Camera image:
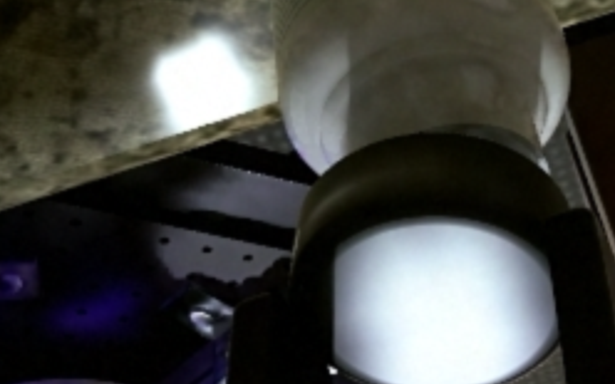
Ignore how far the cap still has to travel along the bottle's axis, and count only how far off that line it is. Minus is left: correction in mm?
4 mm
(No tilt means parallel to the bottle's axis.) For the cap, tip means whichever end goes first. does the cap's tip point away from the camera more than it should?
yes
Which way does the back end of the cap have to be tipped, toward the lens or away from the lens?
Away from the lens
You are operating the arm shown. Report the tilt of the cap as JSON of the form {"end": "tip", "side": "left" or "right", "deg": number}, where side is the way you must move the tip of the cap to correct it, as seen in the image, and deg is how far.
{"end": "tip", "side": "left", "deg": 8}
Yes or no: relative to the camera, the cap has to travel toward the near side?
No
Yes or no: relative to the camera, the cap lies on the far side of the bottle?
No
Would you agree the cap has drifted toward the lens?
Yes
